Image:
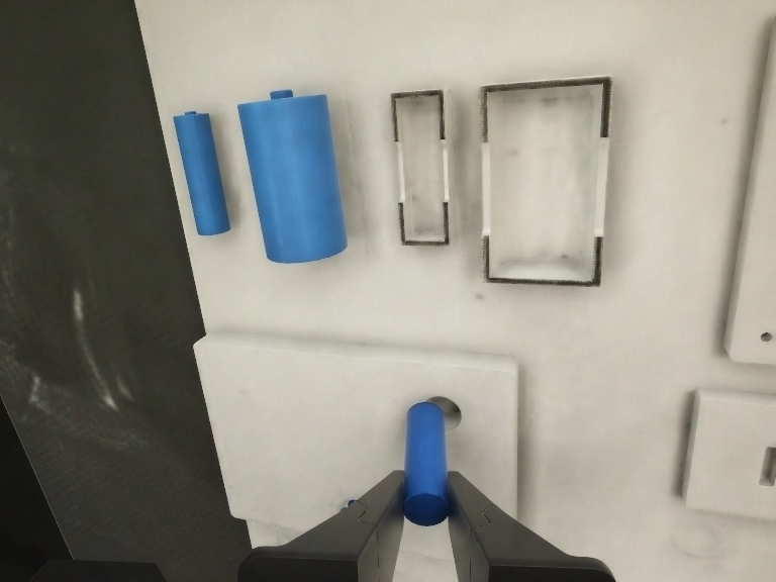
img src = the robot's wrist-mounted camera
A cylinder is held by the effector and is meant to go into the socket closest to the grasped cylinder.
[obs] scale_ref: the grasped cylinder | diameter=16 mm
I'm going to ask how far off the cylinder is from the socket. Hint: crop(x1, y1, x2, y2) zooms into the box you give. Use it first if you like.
crop(340, 360, 540, 560)
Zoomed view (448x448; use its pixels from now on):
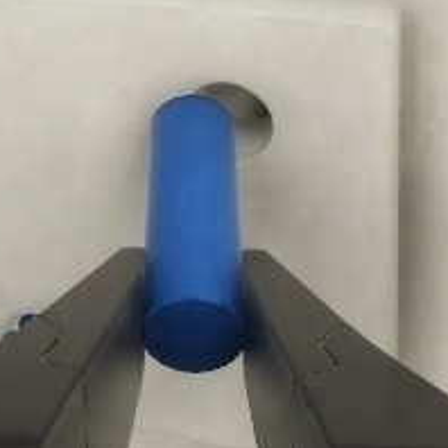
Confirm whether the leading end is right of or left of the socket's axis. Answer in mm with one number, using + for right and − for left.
-6
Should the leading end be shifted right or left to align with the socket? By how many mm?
Right, 6 mm
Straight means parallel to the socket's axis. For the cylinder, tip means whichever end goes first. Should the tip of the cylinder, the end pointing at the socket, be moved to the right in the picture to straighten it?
Yes
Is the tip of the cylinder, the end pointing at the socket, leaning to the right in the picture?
No
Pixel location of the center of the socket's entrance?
(228, 122)
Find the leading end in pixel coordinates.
(192, 128)
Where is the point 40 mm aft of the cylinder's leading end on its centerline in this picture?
(193, 290)
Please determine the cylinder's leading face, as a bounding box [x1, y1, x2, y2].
[149, 93, 235, 163]
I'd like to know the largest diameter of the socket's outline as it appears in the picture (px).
91 px
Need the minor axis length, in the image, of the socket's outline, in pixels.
73 px
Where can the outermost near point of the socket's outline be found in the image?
(243, 87)
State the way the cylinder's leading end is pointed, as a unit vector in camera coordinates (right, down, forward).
[0.06, -0.42, 0.90]
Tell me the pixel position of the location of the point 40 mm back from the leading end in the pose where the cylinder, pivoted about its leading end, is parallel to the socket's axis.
(126, 271)
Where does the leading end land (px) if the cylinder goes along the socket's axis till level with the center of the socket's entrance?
(197, 115)
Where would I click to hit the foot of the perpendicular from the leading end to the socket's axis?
(222, 135)
